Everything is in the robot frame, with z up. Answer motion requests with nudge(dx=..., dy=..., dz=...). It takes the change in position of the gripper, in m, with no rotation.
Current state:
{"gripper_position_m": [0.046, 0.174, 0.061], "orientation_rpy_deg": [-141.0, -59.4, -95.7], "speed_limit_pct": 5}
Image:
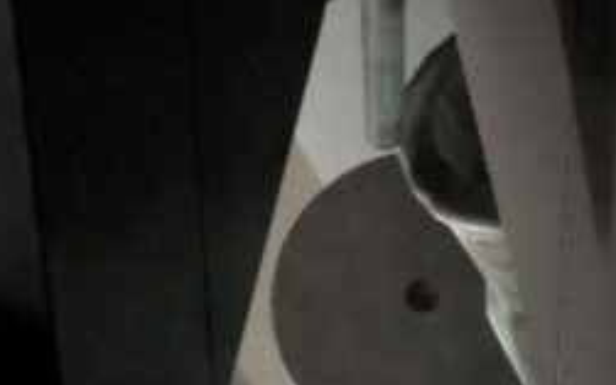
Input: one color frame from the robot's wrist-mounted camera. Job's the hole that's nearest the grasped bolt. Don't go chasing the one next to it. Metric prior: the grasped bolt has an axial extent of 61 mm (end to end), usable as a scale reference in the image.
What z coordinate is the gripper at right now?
0.061

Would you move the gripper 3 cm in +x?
nudge(dx=0.030, dy=0.000, dz=0.000)
